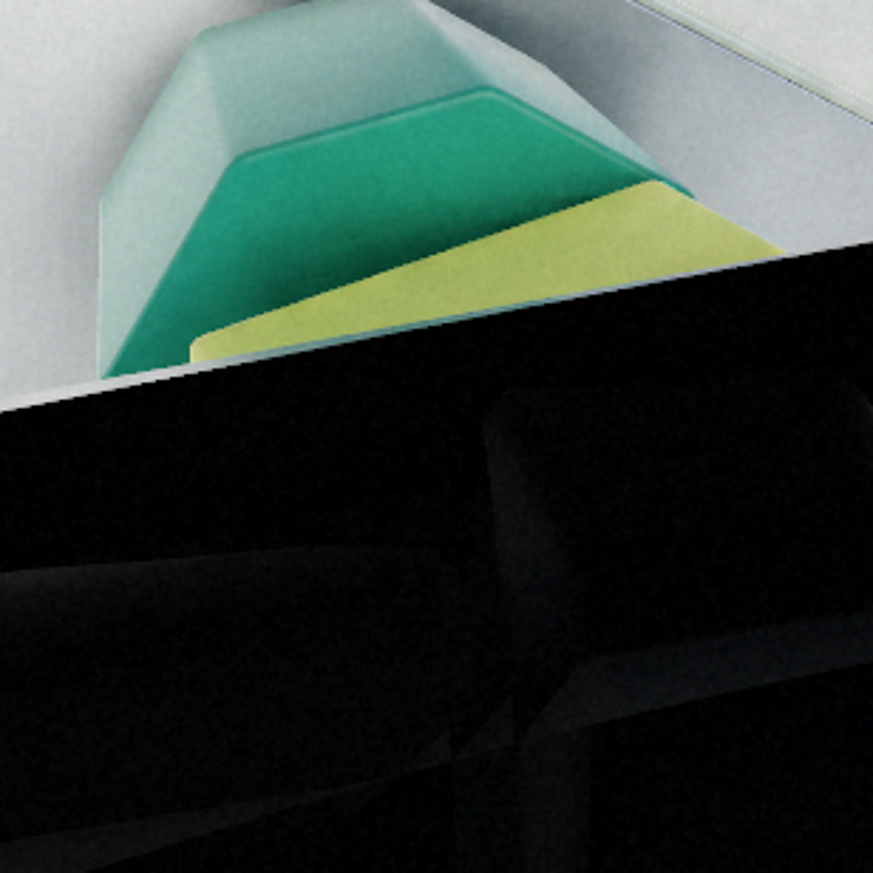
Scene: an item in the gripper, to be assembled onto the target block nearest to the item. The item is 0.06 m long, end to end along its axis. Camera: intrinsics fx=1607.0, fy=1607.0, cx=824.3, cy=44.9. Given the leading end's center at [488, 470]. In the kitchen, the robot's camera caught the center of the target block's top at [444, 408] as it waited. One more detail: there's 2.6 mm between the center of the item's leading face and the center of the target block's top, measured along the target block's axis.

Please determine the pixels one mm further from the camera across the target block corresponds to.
14.7
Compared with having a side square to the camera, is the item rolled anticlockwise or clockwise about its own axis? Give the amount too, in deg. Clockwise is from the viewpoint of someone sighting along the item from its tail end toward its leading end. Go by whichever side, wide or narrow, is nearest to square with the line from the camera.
Clockwise, 24°
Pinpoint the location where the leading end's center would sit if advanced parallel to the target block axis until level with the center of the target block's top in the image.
[480, 452]
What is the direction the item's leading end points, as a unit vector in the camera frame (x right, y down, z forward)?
[-0.52, -0.17, 0.83]
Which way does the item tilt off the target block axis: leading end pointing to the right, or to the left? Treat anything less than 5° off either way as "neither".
Left
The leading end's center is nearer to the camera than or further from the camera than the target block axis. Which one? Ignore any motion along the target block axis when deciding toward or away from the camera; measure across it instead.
Further
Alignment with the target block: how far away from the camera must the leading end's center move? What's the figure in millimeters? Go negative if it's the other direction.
-4
